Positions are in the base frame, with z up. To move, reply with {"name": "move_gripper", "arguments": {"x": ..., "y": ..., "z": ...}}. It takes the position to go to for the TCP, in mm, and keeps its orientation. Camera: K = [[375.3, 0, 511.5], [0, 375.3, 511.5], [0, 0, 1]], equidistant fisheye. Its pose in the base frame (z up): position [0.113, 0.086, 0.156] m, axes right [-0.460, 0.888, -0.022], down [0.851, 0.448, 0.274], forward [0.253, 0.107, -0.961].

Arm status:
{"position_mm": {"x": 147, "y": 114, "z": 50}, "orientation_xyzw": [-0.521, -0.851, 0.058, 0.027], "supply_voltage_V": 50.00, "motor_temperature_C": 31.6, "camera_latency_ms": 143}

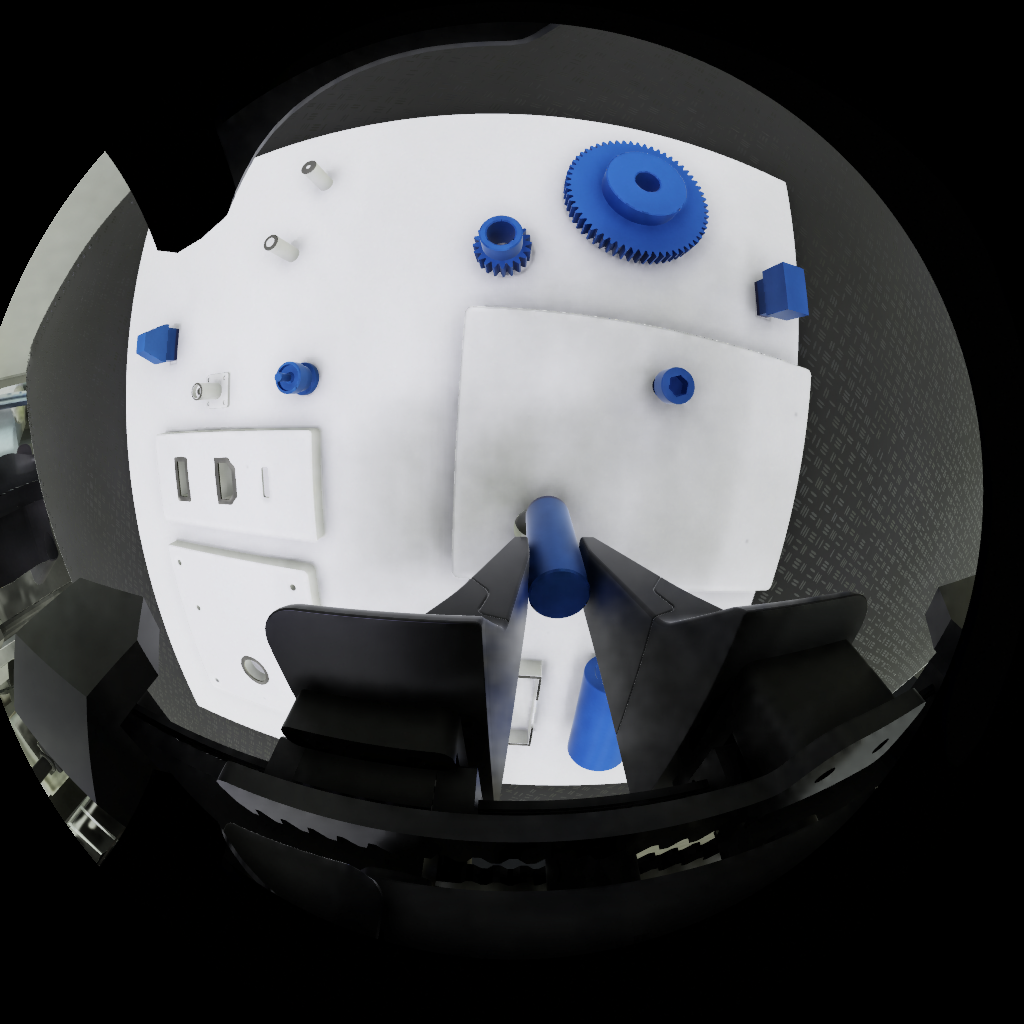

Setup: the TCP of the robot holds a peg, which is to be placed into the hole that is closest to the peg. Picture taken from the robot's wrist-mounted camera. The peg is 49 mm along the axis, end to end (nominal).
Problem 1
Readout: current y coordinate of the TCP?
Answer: 114 mm
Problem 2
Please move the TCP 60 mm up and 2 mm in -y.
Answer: {"name": "move_gripper", "arguments": {"x": 147, "y": 112, "z": 110}}
